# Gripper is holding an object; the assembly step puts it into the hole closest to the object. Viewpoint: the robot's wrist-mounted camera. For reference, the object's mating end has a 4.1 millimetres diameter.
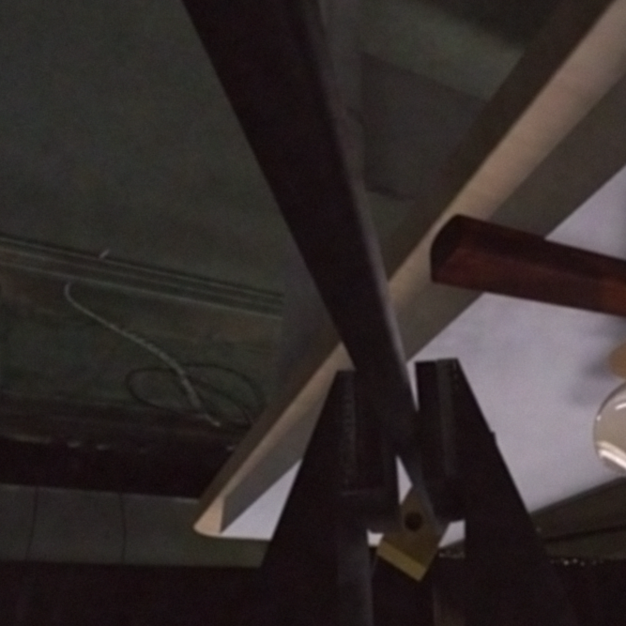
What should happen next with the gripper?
Tilt the object's tail end 10° to the right and 6° toward the top of the picture, pivoting on its leading end. Shift the object 0.86 cm to the left and 0.30 cm toward the top of the picture. Then guide it straight in.
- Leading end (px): [439, 529]
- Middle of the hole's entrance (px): [413, 520]
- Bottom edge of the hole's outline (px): [413, 530]
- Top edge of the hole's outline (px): [413, 511]
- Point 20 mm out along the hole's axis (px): [419, 505]
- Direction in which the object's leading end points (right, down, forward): [0.07, 0.48, 0.87]
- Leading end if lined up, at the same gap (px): [414, 519]
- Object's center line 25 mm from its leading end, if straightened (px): [449, 510]
